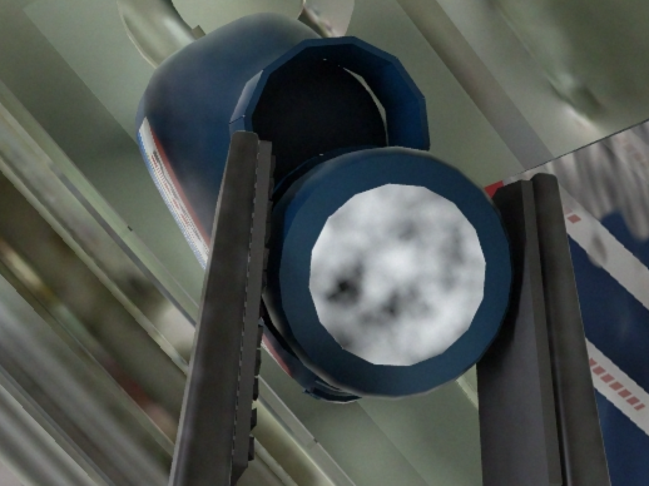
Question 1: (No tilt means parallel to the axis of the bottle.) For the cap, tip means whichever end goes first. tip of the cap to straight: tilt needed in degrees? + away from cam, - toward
-3°
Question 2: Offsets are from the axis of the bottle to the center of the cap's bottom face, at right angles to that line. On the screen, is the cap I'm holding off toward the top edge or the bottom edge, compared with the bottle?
bottom
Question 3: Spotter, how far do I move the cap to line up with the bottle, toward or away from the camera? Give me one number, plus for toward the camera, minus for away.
+4.6 mm
